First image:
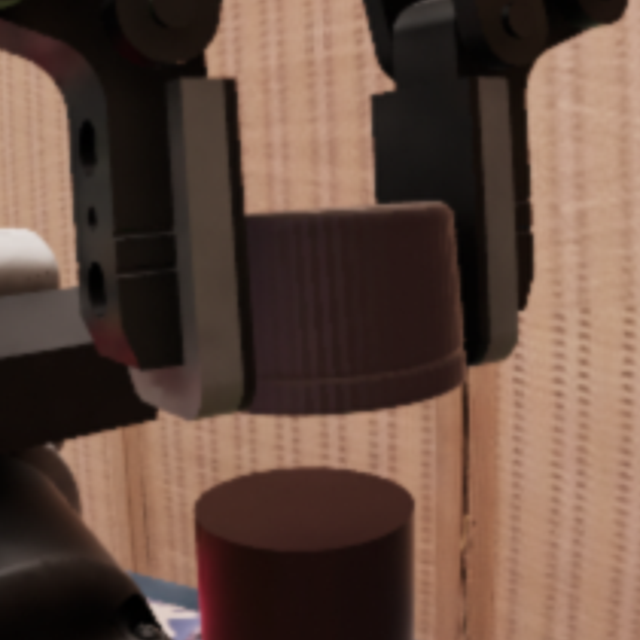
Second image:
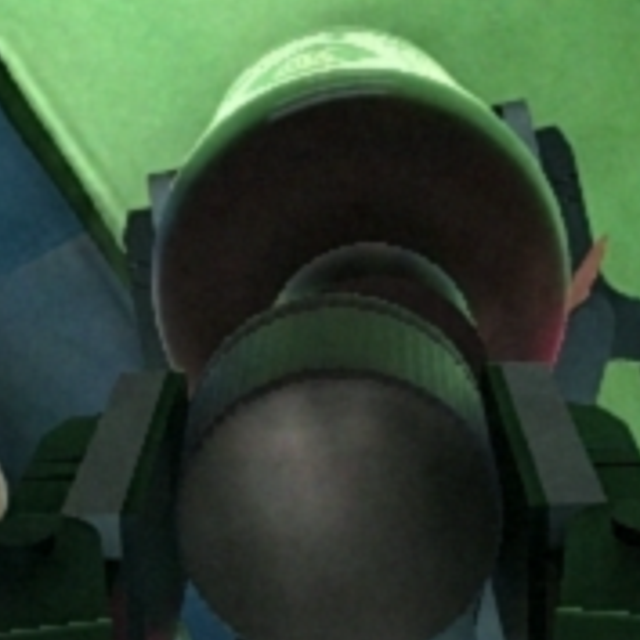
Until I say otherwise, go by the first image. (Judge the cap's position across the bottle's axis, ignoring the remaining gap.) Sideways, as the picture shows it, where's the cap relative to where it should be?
Too far right
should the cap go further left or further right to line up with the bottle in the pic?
further left
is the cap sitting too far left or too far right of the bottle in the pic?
too far right
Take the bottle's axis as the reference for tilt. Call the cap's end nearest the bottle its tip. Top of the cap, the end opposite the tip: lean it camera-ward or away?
Camera-ward
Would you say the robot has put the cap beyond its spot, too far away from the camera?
Yes
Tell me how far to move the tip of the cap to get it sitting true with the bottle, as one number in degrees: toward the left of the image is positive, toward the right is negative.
3°
